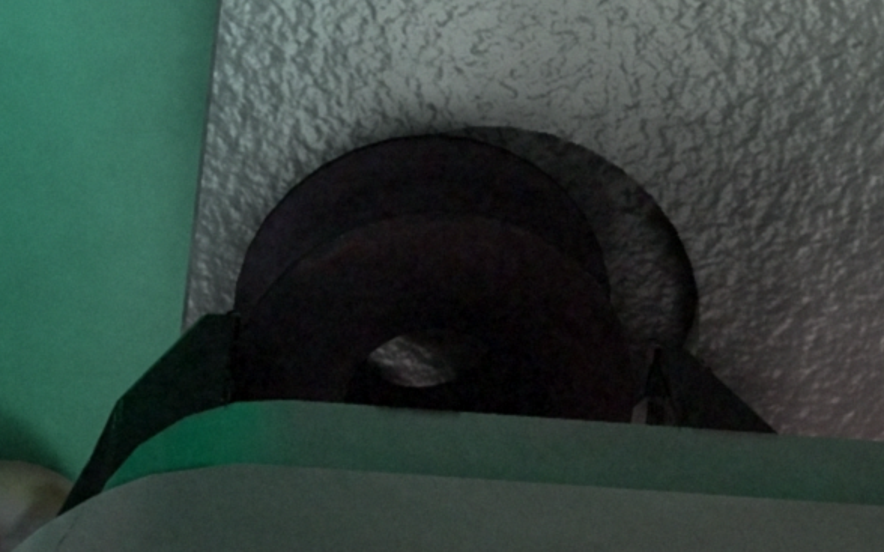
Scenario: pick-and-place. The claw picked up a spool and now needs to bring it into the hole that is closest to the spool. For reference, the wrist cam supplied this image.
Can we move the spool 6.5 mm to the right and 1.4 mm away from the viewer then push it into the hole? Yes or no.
No. Swing the spool's rear end 11.9° to the left, pivoting on its leading end. Then make that move, and guide it straight in.
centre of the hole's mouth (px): (496, 320)
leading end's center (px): (421, 314)
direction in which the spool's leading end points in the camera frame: [-0.08, -0.39, 0.92]
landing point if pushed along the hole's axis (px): (429, 288)
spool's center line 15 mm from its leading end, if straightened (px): (397, 396)
